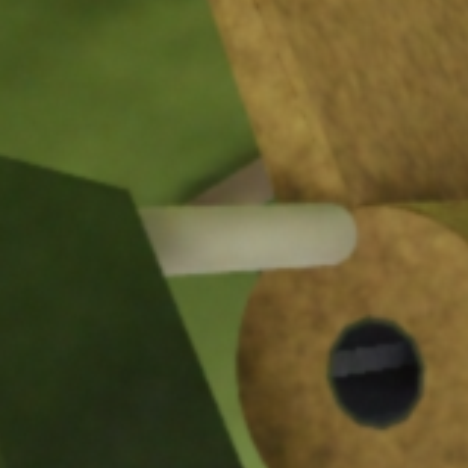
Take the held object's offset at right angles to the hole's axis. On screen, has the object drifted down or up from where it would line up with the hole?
Up

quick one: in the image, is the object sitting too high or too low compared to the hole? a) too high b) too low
a

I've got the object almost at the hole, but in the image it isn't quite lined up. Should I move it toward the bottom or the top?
bottom

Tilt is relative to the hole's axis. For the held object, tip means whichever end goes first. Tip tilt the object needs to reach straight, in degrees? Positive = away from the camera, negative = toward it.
+5.8°

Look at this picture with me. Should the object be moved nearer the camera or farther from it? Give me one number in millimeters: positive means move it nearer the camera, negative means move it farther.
+0.8 mm

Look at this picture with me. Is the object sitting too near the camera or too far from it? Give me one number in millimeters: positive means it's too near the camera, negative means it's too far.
-0.8 mm

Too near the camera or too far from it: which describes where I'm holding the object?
Too far from it.
